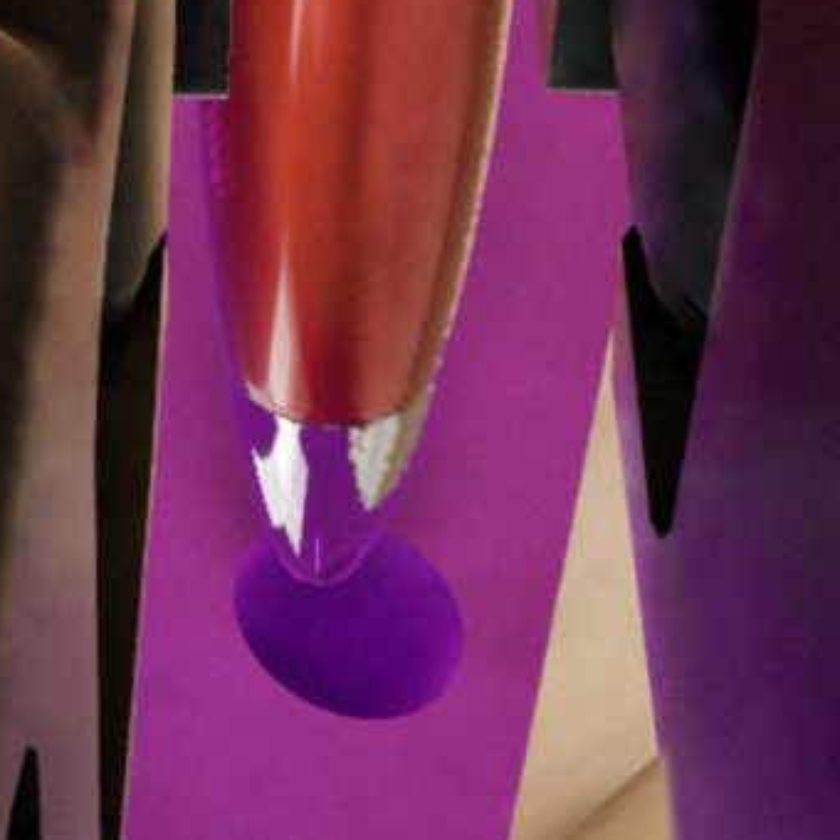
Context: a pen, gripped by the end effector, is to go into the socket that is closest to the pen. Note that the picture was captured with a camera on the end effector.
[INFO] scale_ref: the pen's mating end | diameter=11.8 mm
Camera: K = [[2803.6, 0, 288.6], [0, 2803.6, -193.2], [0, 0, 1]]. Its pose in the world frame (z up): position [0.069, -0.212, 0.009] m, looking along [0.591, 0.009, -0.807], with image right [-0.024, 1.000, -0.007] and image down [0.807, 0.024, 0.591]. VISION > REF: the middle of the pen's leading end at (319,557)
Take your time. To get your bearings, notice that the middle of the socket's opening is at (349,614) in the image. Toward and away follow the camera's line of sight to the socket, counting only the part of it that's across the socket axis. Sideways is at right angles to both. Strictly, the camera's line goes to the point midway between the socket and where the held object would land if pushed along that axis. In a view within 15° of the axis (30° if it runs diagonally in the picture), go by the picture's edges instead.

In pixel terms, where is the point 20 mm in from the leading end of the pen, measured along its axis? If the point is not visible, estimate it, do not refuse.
(339,268)
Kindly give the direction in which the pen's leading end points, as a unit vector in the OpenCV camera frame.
[-0.04, 0.80, 0.59]
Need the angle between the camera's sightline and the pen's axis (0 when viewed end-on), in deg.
39
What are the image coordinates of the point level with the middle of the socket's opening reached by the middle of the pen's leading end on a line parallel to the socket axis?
(279,644)
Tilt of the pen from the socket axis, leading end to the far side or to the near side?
Far side
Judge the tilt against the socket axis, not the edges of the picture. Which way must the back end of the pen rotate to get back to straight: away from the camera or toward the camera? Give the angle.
Away from the camera, 5°
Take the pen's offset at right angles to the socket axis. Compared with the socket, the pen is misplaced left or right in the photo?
Left
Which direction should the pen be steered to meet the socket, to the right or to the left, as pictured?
It should be steered to the right.
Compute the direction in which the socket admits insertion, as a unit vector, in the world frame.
[0.97, -0.26, 0.00]
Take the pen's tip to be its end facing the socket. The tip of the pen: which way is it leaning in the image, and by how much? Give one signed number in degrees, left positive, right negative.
-13°
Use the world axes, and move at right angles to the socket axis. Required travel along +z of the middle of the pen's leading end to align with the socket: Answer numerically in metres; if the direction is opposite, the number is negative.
-0.0027
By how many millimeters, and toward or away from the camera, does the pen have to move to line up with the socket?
3.8 mm away from the camera.
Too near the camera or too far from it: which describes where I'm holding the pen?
Too near the camera.
